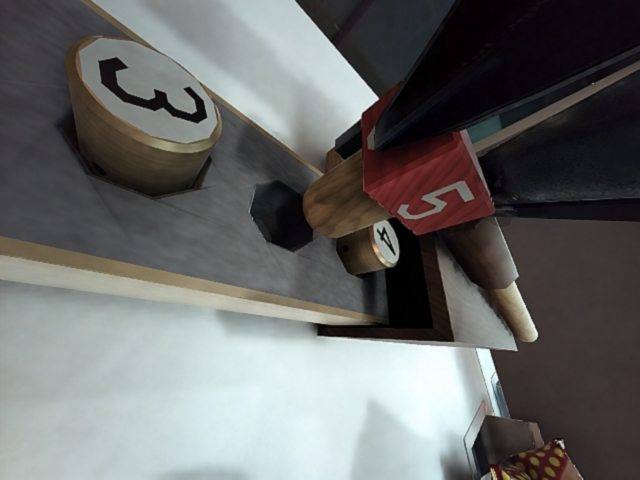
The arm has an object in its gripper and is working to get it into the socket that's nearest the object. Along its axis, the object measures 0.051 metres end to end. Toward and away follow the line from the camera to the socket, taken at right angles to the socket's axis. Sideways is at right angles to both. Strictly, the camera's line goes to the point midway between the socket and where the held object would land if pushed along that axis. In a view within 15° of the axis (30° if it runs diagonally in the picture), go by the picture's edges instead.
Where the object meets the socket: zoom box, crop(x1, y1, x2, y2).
crop(160, 0, 530, 370)
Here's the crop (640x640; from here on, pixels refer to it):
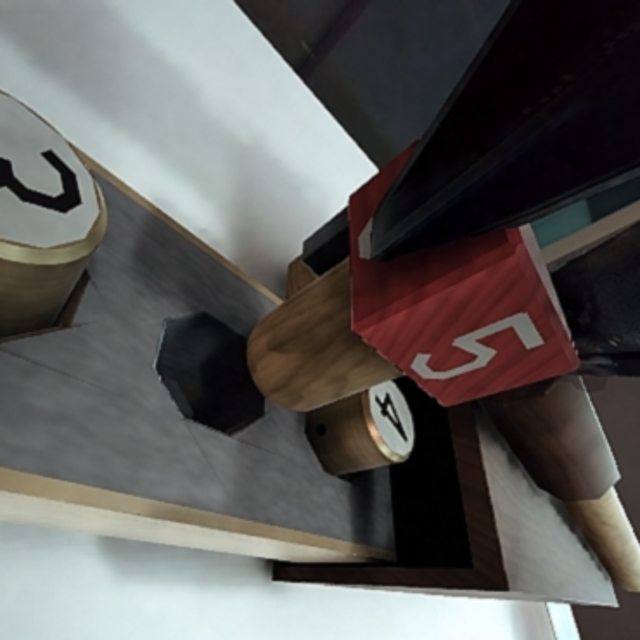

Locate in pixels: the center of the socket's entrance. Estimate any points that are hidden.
(217, 370)

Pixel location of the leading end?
(280, 367)

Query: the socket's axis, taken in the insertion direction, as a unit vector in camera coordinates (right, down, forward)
[-0.69, 0.28, 0.67]

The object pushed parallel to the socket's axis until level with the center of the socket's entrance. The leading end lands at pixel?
(259, 378)

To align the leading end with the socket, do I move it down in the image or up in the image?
Up

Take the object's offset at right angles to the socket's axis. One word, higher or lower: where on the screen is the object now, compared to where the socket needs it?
lower

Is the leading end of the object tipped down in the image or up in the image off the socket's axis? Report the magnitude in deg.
1° up

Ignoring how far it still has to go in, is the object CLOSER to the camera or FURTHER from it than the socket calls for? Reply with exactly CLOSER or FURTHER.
FURTHER

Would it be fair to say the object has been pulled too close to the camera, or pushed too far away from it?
pushed
